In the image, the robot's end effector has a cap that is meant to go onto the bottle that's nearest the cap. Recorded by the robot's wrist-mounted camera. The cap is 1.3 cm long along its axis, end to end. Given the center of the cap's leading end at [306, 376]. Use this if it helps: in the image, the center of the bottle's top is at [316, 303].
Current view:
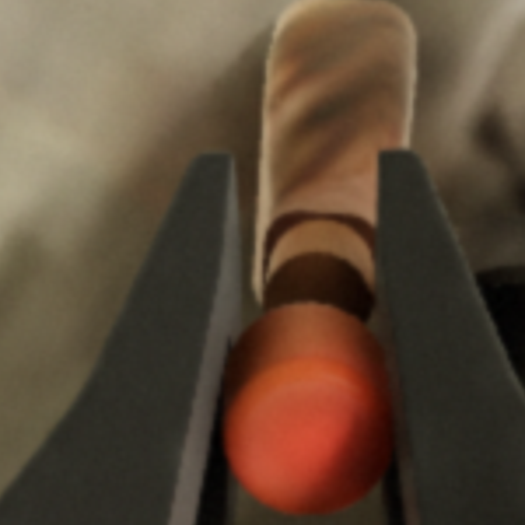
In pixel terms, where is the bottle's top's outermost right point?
[371, 310]

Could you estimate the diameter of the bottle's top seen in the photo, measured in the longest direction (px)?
109 px

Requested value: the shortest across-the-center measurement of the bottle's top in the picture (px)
102 px

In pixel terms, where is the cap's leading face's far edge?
[297, 452]

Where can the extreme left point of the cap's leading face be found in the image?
[224, 367]

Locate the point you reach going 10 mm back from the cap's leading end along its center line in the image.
[307, 425]

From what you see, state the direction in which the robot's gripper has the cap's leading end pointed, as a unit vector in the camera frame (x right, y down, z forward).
[0.09, -0.32, 0.94]

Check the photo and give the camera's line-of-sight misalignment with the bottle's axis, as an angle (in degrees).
20°

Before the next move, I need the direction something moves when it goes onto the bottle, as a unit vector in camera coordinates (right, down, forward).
[0.14, -0.35, 0.93]

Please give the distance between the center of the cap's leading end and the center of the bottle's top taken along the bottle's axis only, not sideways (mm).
16.8 mm

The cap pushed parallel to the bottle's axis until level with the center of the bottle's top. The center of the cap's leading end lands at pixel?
[316, 303]

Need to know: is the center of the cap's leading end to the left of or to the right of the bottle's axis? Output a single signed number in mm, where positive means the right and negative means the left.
-0.1

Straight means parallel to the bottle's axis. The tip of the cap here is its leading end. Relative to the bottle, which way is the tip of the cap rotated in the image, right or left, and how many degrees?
Left, 3 degrees

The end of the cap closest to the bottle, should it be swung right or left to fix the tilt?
It should be swung right.
